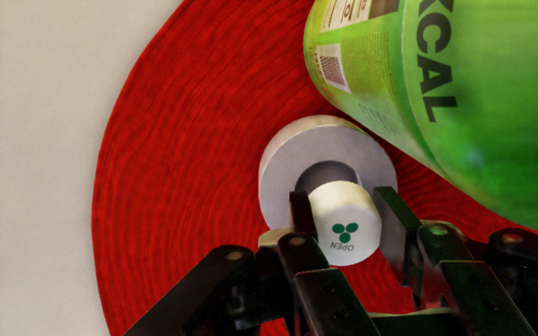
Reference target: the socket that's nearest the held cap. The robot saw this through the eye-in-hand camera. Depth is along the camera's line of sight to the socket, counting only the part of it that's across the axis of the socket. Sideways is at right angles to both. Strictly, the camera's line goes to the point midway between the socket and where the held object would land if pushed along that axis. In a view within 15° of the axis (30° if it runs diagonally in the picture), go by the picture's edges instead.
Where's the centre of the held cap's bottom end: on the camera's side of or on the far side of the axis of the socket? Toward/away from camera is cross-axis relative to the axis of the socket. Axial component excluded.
far side
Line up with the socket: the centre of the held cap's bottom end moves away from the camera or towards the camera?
towards
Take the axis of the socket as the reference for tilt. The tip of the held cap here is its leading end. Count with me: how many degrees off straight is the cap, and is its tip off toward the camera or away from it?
10 degrees, toward the camera.
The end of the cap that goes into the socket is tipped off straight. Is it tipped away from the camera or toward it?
toward
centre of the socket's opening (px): (328, 193)
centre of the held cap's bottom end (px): (336, 211)
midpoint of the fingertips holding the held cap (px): (339, 212)
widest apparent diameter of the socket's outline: 69 px
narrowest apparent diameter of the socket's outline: 65 px
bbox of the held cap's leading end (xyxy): [300, 179, 373, 241]
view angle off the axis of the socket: 21°
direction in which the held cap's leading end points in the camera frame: [-0.04, -0.44, 0.90]
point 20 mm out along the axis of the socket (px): (336, 209)
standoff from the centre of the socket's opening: 17.2 mm
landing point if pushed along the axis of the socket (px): (330, 198)
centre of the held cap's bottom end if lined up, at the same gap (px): (335, 207)
